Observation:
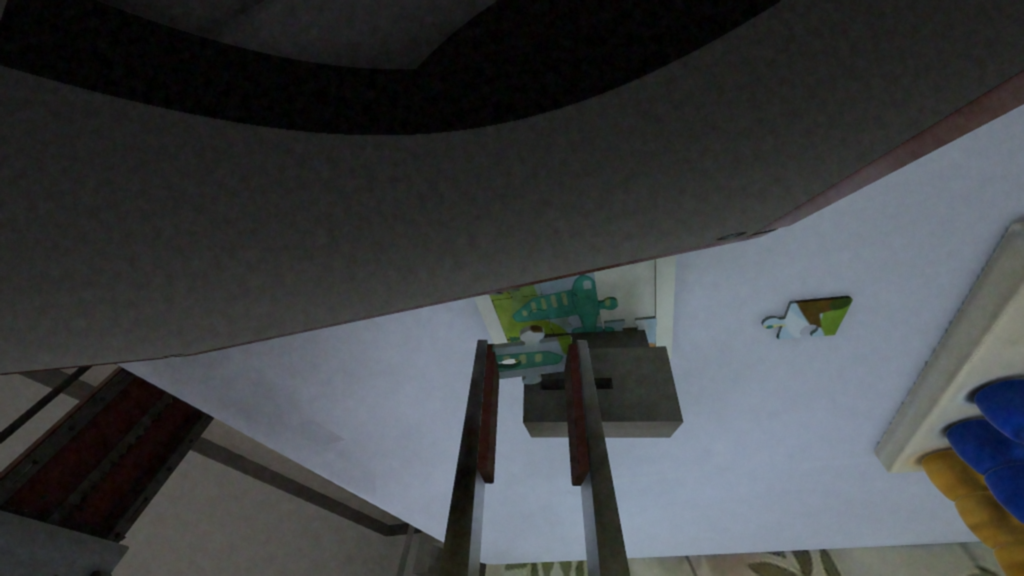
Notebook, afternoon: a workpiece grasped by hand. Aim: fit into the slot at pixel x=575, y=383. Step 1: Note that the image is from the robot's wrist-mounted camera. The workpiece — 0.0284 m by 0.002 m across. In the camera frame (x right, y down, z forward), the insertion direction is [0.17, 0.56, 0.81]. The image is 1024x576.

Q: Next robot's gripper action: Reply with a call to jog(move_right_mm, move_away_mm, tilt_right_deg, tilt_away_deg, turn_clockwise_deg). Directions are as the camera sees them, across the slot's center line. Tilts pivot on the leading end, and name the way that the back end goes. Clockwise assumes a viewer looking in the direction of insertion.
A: jog(18.6, -3.9, -7, 0, 9)
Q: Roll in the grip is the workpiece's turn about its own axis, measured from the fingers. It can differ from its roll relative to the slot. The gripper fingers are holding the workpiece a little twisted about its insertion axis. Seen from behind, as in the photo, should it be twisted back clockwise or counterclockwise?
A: Clockwise
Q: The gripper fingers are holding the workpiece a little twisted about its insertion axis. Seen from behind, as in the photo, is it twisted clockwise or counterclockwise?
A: Counterclockwise
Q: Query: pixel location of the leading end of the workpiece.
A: (531, 382)
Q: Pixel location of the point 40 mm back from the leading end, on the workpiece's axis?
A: (531, 340)
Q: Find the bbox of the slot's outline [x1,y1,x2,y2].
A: [539, 377, 613, 390]
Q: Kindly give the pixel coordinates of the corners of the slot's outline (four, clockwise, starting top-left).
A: (539, 379), (611, 377), (613, 388), (539, 390)
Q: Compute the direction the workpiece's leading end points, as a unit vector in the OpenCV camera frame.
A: [0.04, 0.58, 0.81]
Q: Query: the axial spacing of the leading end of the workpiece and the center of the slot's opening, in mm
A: 2 mm
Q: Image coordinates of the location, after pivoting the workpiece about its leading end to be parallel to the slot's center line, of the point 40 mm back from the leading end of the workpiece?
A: (517, 342)
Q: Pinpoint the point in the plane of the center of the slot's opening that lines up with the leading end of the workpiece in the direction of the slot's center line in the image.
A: (532, 383)
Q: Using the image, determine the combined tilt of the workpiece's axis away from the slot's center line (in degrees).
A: 7°
